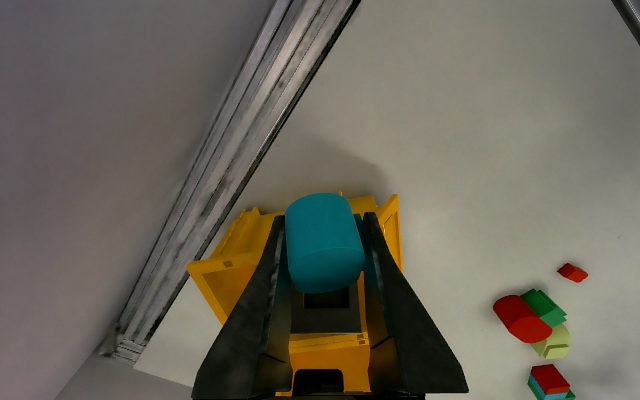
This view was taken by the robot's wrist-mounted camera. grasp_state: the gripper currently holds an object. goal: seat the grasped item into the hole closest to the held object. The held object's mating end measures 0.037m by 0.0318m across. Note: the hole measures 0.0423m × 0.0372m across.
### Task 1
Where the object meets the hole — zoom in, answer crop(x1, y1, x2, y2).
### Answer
crop(270, 160, 430, 320)
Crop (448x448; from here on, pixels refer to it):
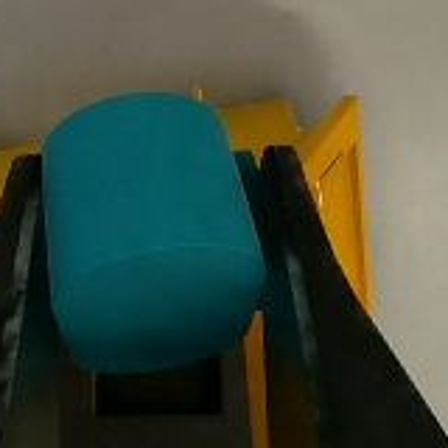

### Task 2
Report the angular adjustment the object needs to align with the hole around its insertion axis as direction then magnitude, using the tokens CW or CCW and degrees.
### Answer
CW 8.7

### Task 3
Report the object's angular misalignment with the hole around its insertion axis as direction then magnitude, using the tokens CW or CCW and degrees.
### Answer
CCW 8.7

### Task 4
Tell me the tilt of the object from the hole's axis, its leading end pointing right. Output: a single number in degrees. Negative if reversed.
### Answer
-0.6
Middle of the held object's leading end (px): [150, 304]
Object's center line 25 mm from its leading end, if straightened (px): [147, 272]
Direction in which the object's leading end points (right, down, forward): [0.03, 0.60, 0.80]

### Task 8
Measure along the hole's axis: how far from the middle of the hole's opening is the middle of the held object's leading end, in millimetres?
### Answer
Can't tell exactly when looking along the axis: probably 62 to 86 mm. A side view would settle it.
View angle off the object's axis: 20.9°

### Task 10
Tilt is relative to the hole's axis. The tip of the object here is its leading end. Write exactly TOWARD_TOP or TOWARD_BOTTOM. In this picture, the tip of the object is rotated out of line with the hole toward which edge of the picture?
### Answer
TOWARD_BOTTOM

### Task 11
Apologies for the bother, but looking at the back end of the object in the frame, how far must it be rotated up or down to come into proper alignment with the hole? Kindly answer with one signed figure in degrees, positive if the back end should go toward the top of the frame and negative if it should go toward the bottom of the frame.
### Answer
-5.7°
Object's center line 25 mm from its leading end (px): [148, 261]
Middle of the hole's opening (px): [156, 353]
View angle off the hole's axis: 11.4°
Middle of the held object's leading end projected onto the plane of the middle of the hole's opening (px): [156, 359]
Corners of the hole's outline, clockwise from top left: [94, 298], [216, 296], [224, 413], [91, 415]

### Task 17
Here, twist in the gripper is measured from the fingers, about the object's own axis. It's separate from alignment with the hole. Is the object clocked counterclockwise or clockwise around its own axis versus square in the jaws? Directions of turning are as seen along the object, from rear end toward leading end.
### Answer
Counterclockwise
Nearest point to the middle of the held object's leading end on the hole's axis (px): [150, 297]
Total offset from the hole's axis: 1.8 mm
